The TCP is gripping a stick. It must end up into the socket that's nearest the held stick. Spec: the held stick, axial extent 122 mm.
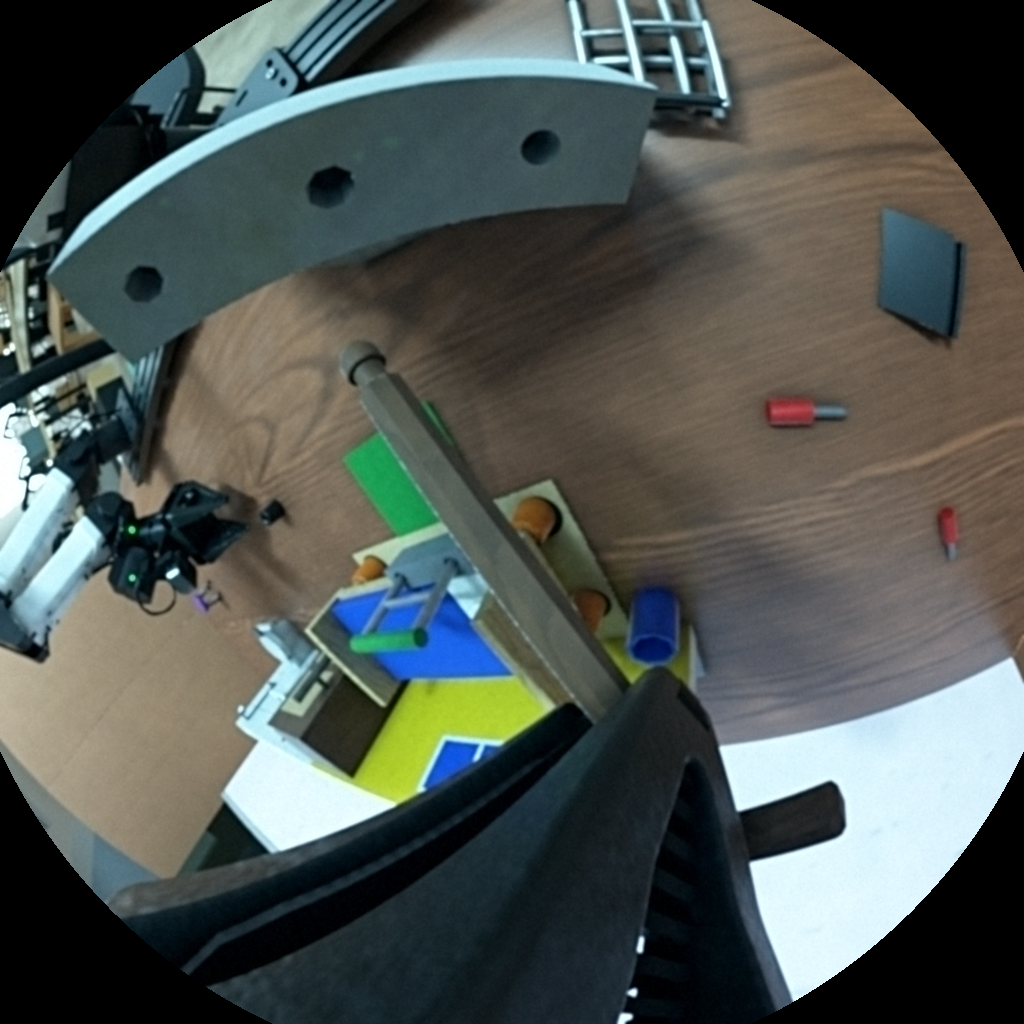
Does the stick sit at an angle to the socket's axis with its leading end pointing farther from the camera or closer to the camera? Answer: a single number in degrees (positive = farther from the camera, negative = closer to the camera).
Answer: -2
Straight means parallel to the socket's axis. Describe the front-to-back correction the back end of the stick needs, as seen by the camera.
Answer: Leaning toward the camera
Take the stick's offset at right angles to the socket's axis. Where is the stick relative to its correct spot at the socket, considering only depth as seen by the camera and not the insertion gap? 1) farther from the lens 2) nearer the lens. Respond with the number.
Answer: 1
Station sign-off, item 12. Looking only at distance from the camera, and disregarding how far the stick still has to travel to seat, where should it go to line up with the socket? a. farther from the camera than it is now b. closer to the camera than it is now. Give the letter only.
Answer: b
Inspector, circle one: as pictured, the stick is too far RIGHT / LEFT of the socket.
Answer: Left
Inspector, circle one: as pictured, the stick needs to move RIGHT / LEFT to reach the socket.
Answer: Right
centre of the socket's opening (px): (330, 187)
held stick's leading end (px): (354, 350)
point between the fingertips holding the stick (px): (632, 710)
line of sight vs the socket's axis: 22°
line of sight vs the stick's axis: 49°
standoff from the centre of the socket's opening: 66.2 mm
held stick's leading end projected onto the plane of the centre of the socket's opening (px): (327, 207)
